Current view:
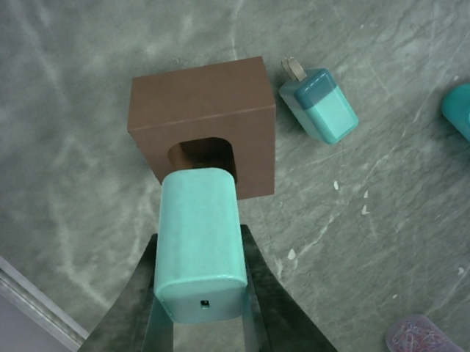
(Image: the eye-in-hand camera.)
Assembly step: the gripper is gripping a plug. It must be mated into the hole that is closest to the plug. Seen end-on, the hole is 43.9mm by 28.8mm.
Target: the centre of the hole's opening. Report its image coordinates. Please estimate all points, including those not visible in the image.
(205, 169)

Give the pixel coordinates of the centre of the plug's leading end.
(200, 173)

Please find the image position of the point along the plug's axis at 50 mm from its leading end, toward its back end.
(204, 281)

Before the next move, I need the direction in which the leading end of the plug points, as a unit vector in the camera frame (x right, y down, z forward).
[-0.10, -0.75, 0.65]

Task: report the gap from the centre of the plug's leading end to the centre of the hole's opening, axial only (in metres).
0.0053 m

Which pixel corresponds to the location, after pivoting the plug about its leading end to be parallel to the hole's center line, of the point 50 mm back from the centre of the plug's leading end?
(208, 286)

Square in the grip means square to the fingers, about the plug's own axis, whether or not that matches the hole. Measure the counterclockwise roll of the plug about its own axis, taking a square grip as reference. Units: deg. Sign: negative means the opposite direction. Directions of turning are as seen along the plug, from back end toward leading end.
1

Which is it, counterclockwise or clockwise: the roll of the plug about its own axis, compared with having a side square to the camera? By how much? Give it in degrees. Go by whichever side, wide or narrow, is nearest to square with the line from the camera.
counterclockwise, 4°

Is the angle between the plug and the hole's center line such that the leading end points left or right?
right

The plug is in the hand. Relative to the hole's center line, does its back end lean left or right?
left

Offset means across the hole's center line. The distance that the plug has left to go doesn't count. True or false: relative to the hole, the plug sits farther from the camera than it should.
False

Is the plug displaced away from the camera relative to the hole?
No

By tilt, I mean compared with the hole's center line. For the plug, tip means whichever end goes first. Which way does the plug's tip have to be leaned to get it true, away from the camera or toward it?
Toward

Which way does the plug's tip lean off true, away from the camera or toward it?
Away

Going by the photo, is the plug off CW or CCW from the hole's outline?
It's off 6° CW.

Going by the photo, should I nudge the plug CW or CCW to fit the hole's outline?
Nudge it 6° CCW.
